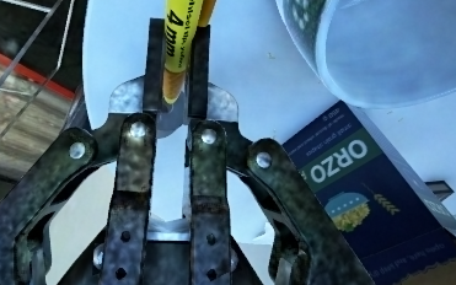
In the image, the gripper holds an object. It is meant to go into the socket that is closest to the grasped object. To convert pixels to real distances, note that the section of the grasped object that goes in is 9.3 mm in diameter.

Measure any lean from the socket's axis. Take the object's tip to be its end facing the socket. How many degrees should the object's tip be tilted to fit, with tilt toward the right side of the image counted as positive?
-11°
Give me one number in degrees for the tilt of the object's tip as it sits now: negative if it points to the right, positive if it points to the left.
-11°
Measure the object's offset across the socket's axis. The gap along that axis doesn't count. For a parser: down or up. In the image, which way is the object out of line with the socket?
down
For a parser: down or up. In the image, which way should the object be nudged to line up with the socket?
up
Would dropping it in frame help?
No
